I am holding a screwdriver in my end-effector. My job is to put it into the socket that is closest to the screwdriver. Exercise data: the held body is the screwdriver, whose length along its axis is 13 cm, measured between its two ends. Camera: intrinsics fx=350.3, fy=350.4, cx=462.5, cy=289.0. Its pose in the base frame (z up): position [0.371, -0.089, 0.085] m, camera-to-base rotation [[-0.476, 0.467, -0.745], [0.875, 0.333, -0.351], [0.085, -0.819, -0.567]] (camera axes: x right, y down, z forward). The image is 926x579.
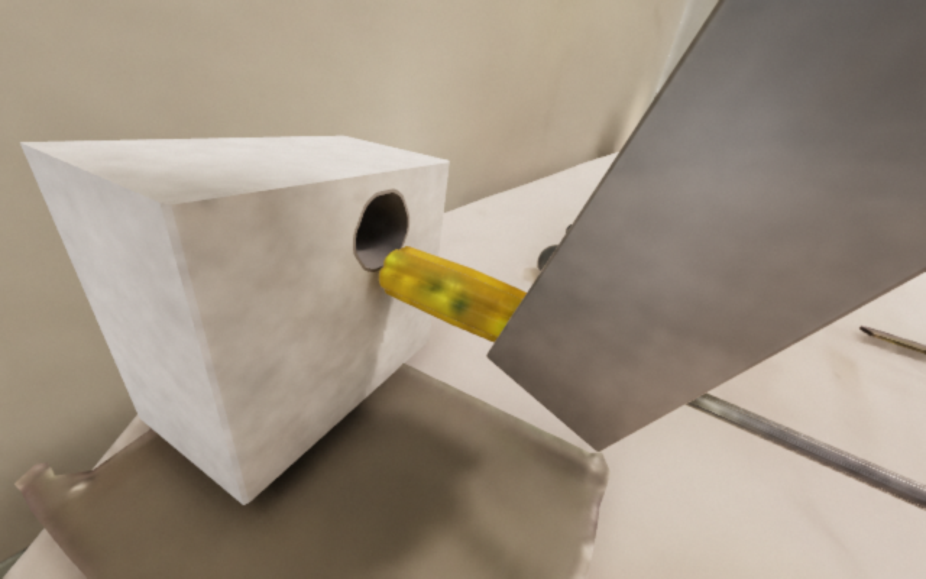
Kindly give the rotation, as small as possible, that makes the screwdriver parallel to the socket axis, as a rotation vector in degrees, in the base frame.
[-3, 0, 7]
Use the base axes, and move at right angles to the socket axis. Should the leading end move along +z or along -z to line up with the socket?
+z
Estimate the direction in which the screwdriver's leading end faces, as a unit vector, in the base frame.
[-0.12, -0.99, -0.06]
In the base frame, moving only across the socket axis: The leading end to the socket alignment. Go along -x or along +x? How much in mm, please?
-x, 0.1 mm
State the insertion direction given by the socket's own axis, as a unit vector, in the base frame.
[0.00, -1.00, 0.00]
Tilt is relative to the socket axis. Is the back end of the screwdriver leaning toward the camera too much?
Yes
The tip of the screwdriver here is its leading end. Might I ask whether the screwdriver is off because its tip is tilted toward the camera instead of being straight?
No
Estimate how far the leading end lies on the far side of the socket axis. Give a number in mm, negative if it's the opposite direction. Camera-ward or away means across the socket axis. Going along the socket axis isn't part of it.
5.0
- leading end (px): [393, 269]
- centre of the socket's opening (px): [384, 233]
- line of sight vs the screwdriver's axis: 50 degrees
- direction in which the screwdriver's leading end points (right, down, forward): [-0.82, -0.34, 0.47]
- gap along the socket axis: 2.5 mm
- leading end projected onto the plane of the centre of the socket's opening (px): [385, 266]
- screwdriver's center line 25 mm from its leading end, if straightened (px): [489, 306]
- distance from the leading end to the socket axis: 8.7 mm
